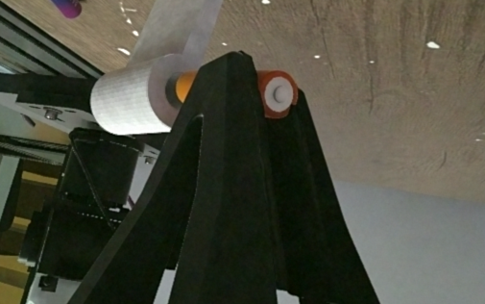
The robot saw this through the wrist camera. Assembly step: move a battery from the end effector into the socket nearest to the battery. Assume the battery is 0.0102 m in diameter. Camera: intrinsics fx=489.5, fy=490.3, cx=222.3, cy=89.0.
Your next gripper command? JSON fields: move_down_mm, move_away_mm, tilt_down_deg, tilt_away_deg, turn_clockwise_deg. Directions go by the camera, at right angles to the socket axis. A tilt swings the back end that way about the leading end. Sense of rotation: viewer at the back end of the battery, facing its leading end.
{"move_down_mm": 0.5, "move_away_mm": -0.4, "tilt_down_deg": -6, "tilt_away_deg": 11, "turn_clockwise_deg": 0}
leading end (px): (191, 87)
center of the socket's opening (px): (180, 91)
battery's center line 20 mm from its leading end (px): (225, 90)
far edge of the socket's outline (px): (195, 88)
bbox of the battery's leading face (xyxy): [175, 70, 207, 105]
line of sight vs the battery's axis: 25 degrees
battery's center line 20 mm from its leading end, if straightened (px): (236, 79)
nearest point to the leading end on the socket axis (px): (190, 89)
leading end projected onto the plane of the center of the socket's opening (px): (181, 89)
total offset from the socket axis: 1 mm
